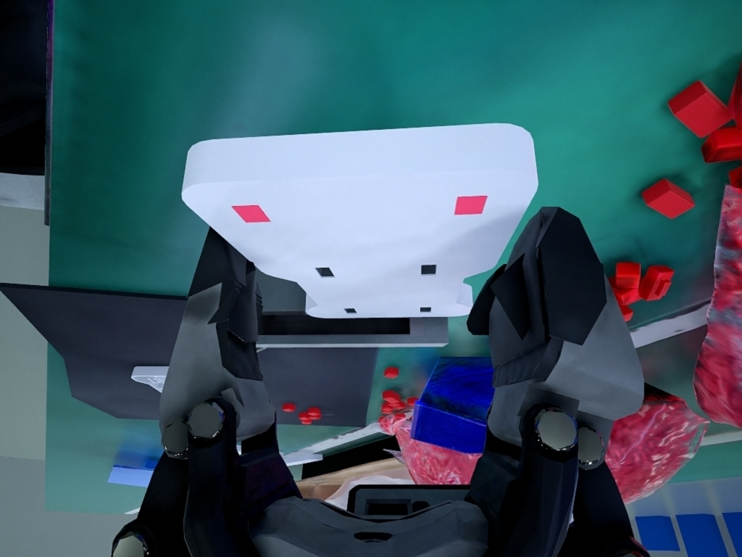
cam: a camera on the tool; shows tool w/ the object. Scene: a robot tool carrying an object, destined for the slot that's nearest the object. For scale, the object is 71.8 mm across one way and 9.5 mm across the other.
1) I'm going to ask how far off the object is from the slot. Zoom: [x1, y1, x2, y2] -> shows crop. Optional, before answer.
[240, 70, 690, 520]
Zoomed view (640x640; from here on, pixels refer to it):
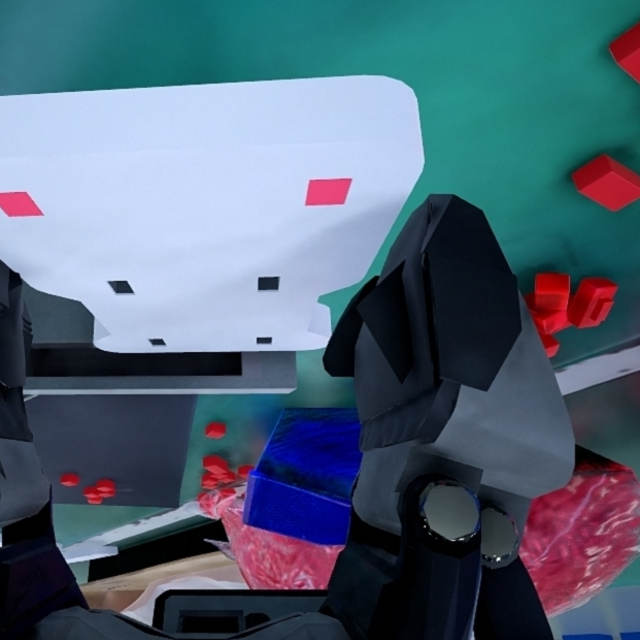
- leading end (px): [213, 337]
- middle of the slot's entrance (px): [129, 359]
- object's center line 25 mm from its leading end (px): [207, 316]

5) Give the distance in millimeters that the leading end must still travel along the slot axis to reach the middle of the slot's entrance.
Hard to tell from nearly end-on: about 0 to 13 mm. A look from the side would help.
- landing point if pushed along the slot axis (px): [213, 338]

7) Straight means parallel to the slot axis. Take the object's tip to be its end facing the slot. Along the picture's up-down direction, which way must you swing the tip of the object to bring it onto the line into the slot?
Upward

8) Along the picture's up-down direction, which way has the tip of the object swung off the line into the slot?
Downward

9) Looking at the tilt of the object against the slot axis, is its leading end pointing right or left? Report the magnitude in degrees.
2 deg right

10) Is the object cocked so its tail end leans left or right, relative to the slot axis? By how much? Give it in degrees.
2 deg left

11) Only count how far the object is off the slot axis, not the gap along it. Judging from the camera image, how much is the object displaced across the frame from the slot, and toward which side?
27.5 mm toward the right

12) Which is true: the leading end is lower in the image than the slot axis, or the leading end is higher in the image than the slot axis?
higher
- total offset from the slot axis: 28.3 mm
